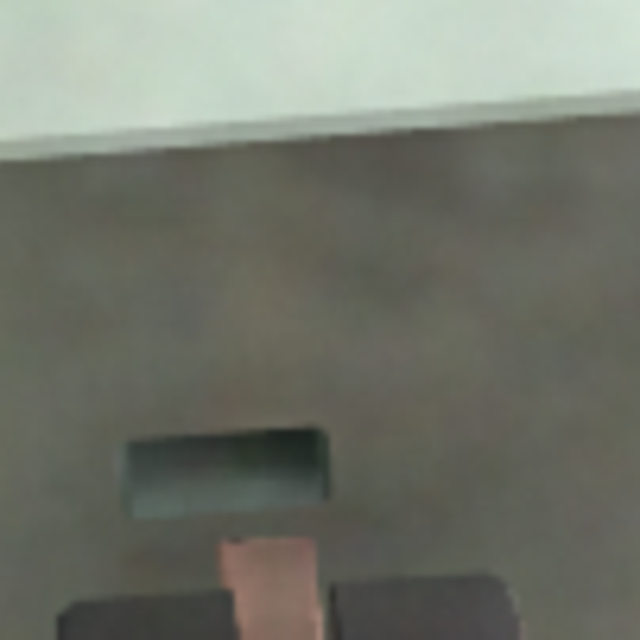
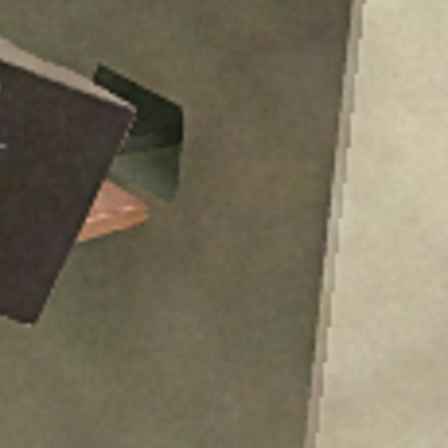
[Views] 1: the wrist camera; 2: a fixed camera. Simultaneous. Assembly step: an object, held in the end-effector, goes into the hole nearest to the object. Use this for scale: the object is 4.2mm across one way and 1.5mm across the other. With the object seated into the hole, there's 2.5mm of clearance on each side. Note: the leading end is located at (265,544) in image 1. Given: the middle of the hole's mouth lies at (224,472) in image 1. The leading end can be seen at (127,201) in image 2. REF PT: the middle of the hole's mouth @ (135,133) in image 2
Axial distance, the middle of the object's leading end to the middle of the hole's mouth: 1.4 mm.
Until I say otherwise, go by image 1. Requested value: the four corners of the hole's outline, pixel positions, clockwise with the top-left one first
(112,441), (328,424), (333,504), (122,519)
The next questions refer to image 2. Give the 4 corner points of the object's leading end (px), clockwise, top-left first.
(107,178), (148,202), (147,223), (106,200)
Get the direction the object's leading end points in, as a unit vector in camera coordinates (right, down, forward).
[0.79, -0.23, 0.57]
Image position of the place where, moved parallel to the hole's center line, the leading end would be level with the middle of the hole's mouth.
(144,197)
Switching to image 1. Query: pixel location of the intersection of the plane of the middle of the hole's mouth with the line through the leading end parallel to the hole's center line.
(262,515)
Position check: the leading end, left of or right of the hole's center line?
Right
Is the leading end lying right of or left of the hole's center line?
Right
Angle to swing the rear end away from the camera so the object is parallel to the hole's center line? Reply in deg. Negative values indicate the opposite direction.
-5.3
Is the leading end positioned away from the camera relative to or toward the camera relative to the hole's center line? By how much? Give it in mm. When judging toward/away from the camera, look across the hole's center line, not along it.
3.8 mm away
